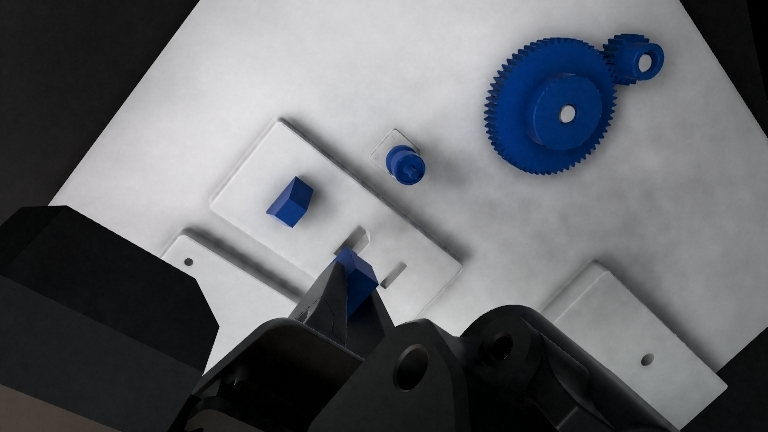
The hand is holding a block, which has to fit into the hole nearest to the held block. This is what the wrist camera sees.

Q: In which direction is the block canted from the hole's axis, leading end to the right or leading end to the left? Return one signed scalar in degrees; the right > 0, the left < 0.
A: -1
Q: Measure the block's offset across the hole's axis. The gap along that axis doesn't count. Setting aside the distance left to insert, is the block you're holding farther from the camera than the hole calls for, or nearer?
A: Nearer
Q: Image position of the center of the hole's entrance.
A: x=354, y=245
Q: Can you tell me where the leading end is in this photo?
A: x=340, y=264
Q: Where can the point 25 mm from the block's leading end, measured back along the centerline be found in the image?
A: x=349, y=295
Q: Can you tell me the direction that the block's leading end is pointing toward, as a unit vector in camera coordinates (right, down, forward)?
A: [-0.22, -0.38, 0.90]
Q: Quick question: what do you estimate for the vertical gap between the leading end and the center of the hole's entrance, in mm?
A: 19 mm
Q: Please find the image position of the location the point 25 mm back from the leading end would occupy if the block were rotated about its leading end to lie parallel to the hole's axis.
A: x=348, y=294
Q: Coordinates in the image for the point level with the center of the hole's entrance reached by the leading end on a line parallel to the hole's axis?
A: x=335, y=245
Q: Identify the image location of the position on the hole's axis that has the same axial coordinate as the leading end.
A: x=360, y=264
